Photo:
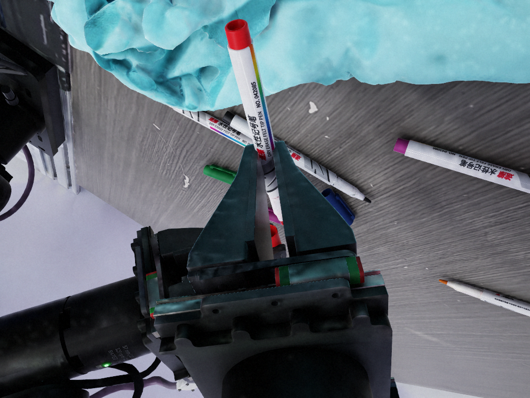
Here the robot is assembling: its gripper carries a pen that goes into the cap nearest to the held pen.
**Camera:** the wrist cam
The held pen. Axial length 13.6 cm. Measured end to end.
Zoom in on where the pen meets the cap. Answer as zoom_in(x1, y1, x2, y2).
zoom_in(220, 170, 320, 270)
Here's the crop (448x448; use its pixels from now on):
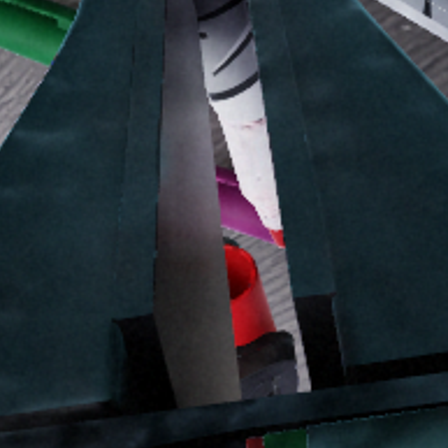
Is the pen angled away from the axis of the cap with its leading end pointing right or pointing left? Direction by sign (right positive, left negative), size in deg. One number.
0
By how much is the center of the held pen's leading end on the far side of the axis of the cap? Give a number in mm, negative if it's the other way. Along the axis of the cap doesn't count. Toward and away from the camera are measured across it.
+1.2
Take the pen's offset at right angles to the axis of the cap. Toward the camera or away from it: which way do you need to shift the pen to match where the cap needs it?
Toward
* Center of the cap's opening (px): x=220, y=274
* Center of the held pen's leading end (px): x=284, y=244
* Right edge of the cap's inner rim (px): x=251, y=266
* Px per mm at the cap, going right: 7.0
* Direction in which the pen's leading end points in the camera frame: [0.16, 0.59, 0.79]
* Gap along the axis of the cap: 1.3 mm
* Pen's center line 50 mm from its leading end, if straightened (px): x=230, y=18
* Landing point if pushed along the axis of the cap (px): x=285, y=249
